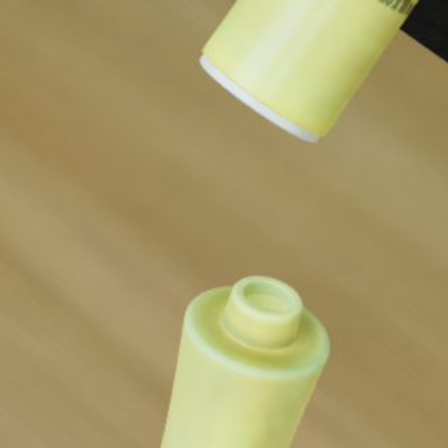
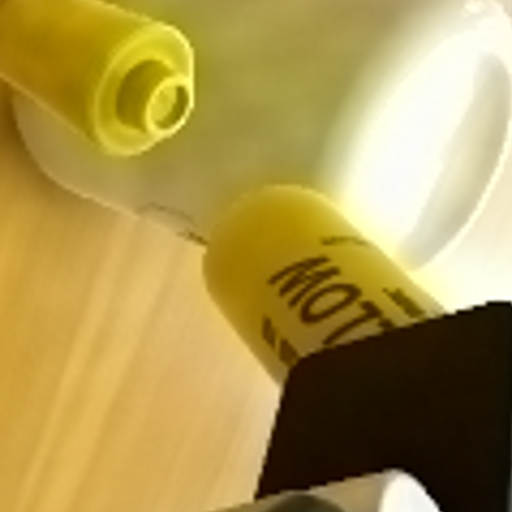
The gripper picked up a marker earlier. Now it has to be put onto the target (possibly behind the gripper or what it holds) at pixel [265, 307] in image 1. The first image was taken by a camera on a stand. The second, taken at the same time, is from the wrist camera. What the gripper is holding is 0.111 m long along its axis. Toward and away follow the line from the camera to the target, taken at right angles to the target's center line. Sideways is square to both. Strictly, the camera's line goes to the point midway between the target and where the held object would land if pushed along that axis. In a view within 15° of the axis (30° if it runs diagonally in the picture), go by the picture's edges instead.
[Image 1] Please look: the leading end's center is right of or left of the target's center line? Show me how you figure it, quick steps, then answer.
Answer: Leading end at (256, 102), target at (265, 307)
Gap along the axis ≈ 24.9 mm
Pushed straight on, it lands at (210, 265)
Its miss has a component of 64.3 px left
Scale that way ≈ 8.02 px/mm
Offset = 64.3 / 8.02 = 8.0 mm
So: Left

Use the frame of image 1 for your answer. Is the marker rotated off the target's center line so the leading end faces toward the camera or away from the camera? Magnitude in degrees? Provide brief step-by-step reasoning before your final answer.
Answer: If it were straight, the marker would be seen about 58° from end-on
It's seen about 83° from end-on
Its tail end leans 83 - 58 = 25° away from the camera, so its leading end points toward the camera
So: 25° toward

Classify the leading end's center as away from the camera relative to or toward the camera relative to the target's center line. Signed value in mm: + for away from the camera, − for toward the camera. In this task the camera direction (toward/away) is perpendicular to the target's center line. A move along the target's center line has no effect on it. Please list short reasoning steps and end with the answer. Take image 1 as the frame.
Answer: Image 1: leading end at (256, 102), target at (265, 307)
Image 2: leading end at (272, 253), target at (160, 101)
Let g be the gap along the axis, d the offset away from image 1's camera, and s the offset to the right in image 1
s ≈ -8.0 mm
In image 1 it looks 23.7 mm out along the axis: 0.83 g + 0.56 d + 0.01 s = 23.7
In image 2 it looks 20.6 mm out along the axis: 0.76 g - 0.41 d - 0.5 s = 20.6
Solving: g = 24.9 mm, d = 5.6 mm
So: 5.6
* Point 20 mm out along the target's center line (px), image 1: (303, 177)
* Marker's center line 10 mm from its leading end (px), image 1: (304, 35)
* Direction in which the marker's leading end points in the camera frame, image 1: [-0.57, 0.80, 0.19]
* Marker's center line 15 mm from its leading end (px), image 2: (316, 300)
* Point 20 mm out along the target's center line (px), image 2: (271, 162)
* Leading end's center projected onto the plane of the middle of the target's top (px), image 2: (135, 171)
